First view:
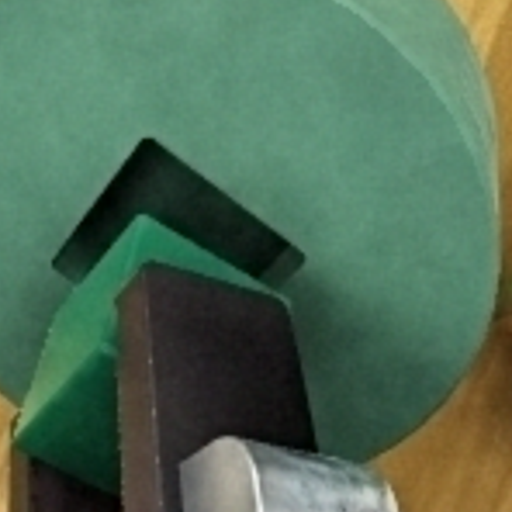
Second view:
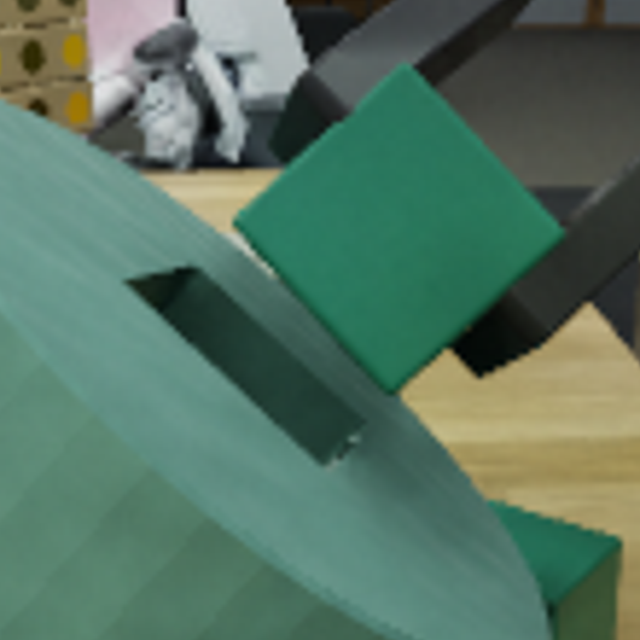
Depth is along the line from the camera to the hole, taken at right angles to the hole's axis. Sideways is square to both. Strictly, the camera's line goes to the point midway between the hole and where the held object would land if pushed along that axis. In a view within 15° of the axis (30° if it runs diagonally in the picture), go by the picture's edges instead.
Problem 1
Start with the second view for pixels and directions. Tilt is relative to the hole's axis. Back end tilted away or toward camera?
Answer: away

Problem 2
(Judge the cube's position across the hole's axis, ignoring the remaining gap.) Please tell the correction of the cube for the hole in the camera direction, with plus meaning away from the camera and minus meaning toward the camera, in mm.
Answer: -3.0 mm

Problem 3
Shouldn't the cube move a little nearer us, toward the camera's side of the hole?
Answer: Yes

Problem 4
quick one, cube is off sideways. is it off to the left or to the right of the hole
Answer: to the right

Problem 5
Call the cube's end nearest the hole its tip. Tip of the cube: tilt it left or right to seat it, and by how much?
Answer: Right by 6°
